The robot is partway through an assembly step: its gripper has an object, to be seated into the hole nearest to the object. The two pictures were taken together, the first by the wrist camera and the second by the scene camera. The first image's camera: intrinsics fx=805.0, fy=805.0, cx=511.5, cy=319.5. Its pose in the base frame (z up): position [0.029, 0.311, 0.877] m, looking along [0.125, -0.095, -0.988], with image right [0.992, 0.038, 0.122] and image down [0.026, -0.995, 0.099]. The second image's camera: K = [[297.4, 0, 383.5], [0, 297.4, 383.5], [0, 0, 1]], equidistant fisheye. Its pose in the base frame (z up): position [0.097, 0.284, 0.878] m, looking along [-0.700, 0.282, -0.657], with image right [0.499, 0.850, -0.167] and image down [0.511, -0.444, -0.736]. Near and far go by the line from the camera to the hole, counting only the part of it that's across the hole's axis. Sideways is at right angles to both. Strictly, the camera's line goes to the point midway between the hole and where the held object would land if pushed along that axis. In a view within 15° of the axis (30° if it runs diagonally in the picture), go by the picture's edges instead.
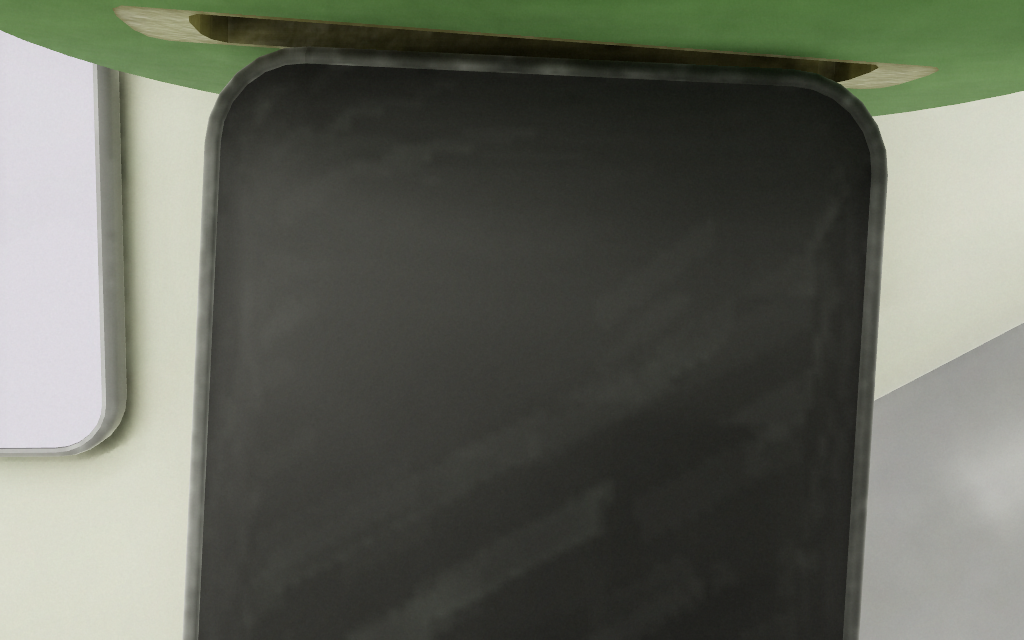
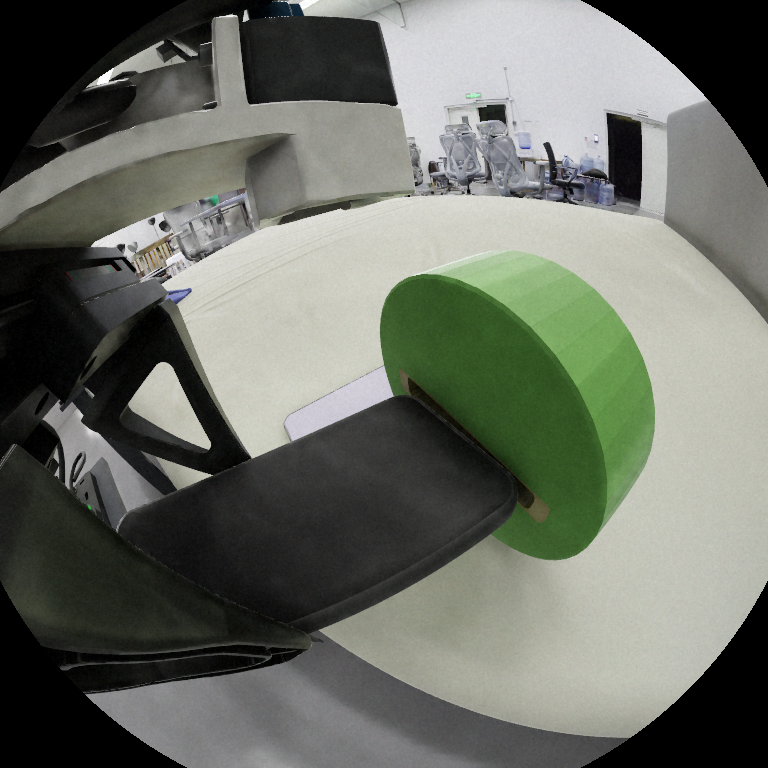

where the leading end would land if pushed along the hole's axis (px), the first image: (548, 53)
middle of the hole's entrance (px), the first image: (547, 53)
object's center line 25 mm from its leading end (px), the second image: (405, 468)
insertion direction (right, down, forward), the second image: [0.85, -0.44, 0.28]
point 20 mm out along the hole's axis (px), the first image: (539, 229)
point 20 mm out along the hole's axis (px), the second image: (420, 463)
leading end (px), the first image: (548, 64)
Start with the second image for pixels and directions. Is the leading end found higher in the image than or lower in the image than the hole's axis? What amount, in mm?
0.1 mm lower
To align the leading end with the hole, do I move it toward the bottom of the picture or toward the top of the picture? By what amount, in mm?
0.1 mm up
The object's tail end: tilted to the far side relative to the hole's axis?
no
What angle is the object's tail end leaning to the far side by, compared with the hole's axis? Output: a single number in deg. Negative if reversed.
-3
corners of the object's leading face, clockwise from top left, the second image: (415, 392), (520, 477), (516, 496), (417, 410)
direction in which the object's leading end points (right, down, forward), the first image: [0.05, -1.00, -0.02]
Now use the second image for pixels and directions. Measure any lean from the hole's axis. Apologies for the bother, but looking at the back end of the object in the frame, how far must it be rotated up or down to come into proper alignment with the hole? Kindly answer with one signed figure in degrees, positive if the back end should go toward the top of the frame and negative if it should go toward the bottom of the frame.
-3°
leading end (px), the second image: (460, 438)
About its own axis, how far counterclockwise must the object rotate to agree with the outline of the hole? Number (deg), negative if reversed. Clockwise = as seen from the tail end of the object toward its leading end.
-9
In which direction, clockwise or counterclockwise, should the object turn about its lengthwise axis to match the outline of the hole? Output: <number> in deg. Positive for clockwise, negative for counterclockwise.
+9
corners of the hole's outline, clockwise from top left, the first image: (180, 12), (888, 65), (833, 85), (207, 41)
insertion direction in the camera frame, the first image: [0.04, -0.99, -0.10]
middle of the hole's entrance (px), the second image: (462, 436)
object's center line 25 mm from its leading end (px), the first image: (536, 282)
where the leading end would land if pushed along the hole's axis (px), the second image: (462, 436)
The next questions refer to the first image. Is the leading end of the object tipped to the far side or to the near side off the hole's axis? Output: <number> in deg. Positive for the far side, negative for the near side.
+4
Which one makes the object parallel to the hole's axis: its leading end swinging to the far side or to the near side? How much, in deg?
4° to the near side
